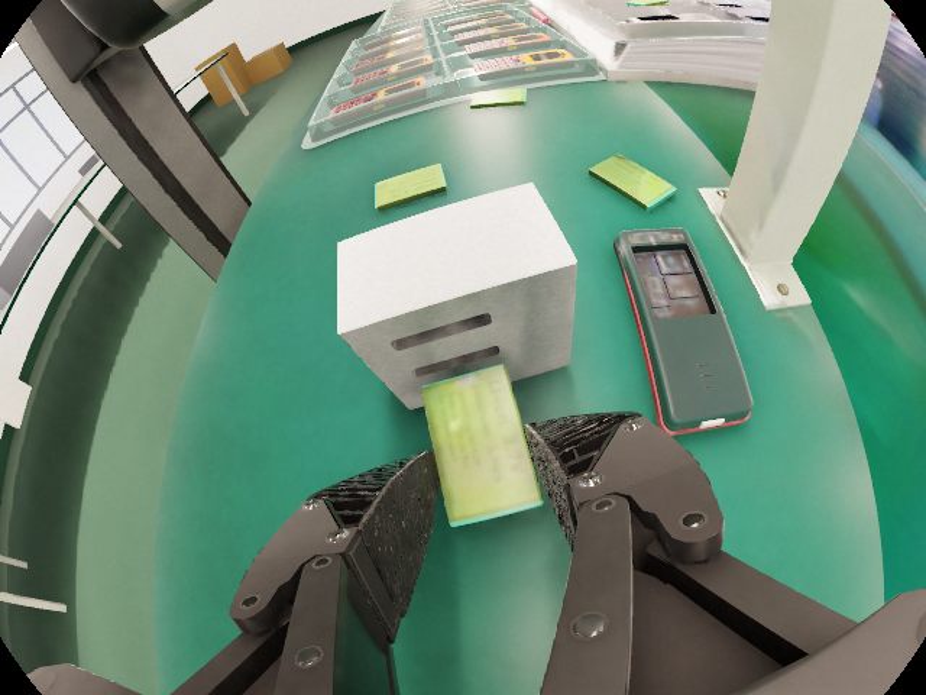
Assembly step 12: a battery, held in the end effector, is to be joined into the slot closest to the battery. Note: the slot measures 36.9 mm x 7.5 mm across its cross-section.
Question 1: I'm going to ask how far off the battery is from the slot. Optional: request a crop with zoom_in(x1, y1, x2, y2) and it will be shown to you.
zoom_in(280, 280, 590, 590)
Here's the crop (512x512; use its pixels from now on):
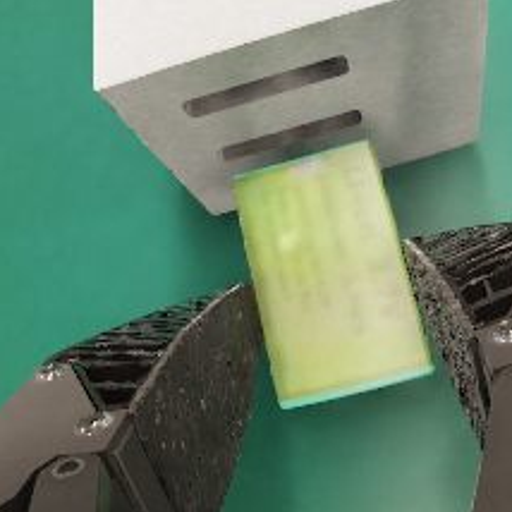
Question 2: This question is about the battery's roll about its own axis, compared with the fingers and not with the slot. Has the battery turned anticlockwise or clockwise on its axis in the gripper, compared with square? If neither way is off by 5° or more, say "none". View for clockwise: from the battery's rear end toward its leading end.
none
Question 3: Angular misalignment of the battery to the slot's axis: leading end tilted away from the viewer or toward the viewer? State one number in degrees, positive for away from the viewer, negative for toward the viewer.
-5
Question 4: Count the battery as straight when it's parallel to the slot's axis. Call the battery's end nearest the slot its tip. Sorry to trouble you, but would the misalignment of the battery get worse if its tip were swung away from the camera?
No
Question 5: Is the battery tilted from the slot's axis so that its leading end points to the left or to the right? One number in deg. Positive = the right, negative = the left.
0
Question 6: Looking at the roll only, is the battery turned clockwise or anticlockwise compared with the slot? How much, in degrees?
0°
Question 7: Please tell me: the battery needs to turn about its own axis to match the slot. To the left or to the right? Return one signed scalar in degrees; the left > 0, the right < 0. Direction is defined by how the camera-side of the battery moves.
0
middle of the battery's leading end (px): (301, 160)
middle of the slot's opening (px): (289, 136)
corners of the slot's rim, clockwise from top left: (213, 150), (359, 108), (363, 122), (223, 162)
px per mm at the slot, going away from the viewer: 2.0
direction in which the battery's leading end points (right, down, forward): [-0.22, -0.88, 0.43]
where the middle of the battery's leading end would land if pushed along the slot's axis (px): (295, 134)
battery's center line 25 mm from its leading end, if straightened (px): (324, 257)
